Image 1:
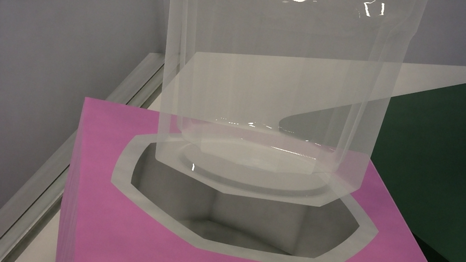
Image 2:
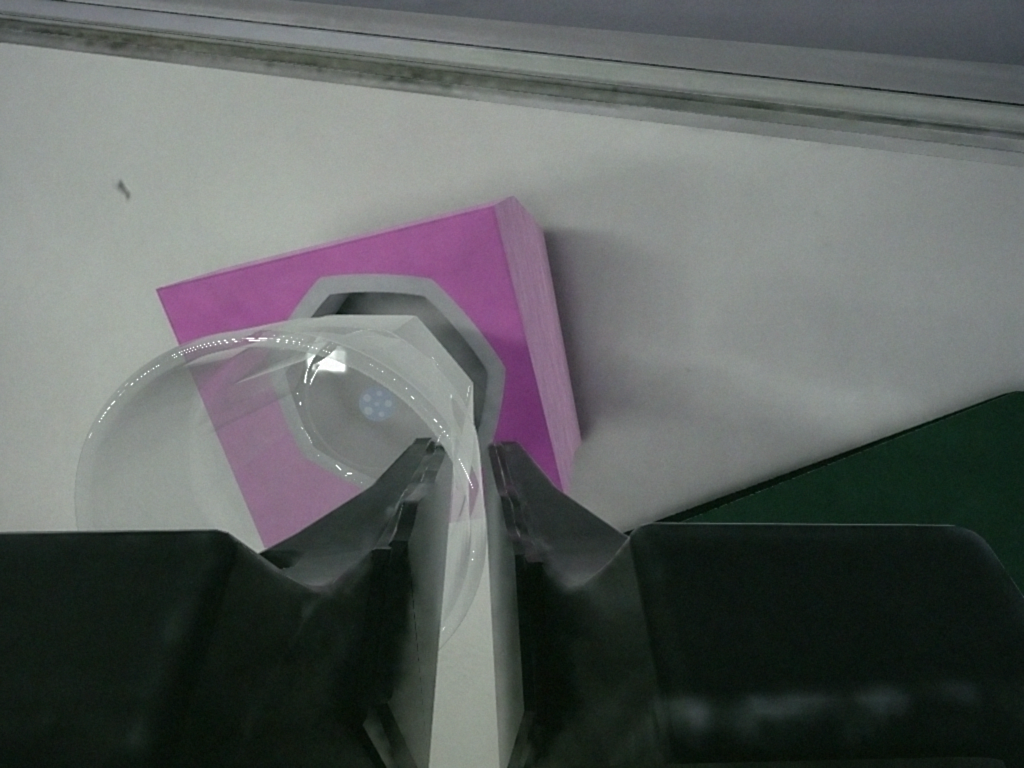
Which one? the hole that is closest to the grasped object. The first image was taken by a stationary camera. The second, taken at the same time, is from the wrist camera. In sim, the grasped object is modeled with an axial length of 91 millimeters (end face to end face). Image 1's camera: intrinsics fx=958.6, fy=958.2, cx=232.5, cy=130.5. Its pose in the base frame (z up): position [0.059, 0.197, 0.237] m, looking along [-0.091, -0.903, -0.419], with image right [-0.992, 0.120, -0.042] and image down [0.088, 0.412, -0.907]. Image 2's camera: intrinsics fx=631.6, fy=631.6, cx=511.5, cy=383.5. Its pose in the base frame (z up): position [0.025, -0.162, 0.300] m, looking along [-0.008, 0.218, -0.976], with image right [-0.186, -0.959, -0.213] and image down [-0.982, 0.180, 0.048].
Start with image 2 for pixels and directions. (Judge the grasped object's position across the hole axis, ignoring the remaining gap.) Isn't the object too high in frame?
No
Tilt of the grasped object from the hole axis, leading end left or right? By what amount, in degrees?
left, 7.4 deg
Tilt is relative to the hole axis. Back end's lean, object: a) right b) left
a
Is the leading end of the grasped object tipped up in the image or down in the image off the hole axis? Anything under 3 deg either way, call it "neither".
down
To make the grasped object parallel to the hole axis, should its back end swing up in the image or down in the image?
down
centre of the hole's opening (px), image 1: (244, 192)
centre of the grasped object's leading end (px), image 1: (255, 168)
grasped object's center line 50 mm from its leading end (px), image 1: (288, 13)
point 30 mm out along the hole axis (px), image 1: (270, 107)
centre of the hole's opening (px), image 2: (385, 390)
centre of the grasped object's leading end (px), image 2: (377, 402)
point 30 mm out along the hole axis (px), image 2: (353, 425)
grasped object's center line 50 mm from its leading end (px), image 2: (336, 458)
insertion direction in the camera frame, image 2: [0.15, -0.34, 0.93]
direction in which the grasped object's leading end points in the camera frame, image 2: [0.02, -0.27, 0.96]
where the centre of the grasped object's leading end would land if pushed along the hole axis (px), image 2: (386, 393)
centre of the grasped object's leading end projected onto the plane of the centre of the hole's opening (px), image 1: (247, 192)
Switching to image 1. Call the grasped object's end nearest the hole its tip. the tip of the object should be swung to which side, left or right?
left
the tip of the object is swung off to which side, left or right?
right
